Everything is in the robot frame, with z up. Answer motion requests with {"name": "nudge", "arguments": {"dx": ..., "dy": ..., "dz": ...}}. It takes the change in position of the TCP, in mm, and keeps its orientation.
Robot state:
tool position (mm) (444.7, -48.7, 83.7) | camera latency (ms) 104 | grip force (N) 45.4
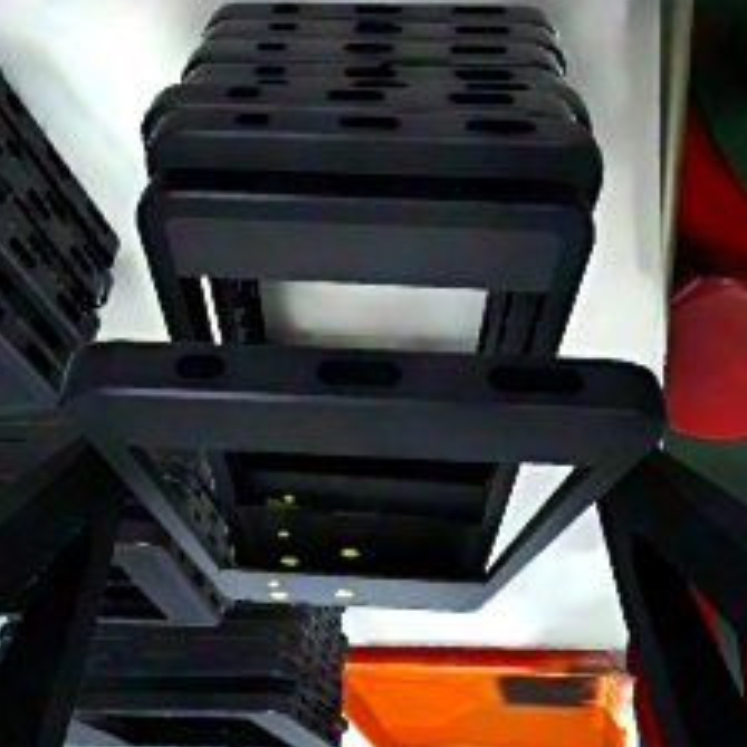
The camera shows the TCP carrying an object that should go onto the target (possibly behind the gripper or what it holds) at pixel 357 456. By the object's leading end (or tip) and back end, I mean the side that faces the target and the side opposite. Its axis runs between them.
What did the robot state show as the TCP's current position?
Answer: (444.7, -48.7, 83.7)
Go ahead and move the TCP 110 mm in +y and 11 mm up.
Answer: {"name": "nudge", "arguments": {"dx": 0.0, "dy": 110.0, "dz": 11.0}}
